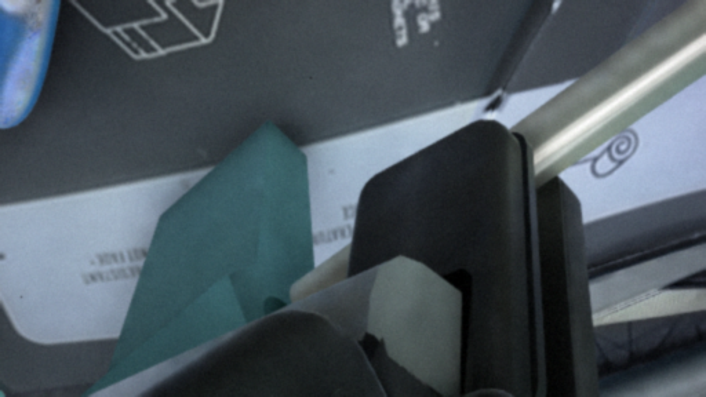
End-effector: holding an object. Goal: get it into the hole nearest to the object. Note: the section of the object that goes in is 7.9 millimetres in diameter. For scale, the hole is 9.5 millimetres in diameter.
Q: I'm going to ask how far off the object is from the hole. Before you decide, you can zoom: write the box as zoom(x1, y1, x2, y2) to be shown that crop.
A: zoom(200, 250, 340, 390)
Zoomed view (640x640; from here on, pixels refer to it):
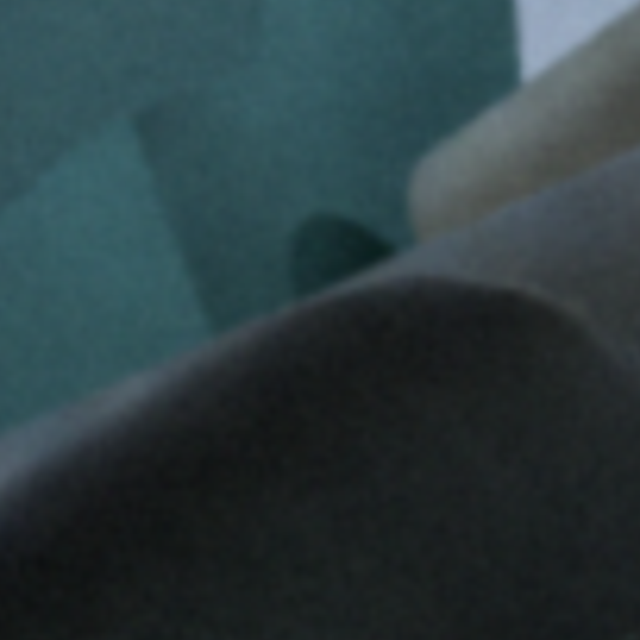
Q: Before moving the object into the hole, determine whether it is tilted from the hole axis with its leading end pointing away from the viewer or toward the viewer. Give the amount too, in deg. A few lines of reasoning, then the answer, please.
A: If it were straight, the object would be seen about 67° from end-on
It's seen about 64° from end-on
Its rear end leans 67 - 64 = 3° toward the viewer, so its leading end points away from the viewer
So: 3° away
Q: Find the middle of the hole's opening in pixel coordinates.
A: (400, 344)
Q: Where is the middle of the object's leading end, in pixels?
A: (481, 277)
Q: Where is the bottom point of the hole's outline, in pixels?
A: (498, 471)
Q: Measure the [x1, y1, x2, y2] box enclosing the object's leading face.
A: [390, 164, 568, 394]
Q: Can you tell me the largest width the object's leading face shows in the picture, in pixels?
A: 265
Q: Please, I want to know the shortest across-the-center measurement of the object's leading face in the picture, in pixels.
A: 119
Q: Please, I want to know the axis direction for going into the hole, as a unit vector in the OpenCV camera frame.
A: [-0.75, 0.61, 0.26]
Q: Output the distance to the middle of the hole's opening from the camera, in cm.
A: 10.9 cm
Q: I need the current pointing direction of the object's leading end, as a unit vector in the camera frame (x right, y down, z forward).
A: [-0.76, 0.56, 0.33]
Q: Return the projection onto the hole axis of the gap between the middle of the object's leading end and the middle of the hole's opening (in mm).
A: 3.2
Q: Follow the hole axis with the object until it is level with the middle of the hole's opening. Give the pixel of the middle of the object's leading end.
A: (403, 339)
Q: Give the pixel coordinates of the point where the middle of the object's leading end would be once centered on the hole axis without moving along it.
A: (478, 282)
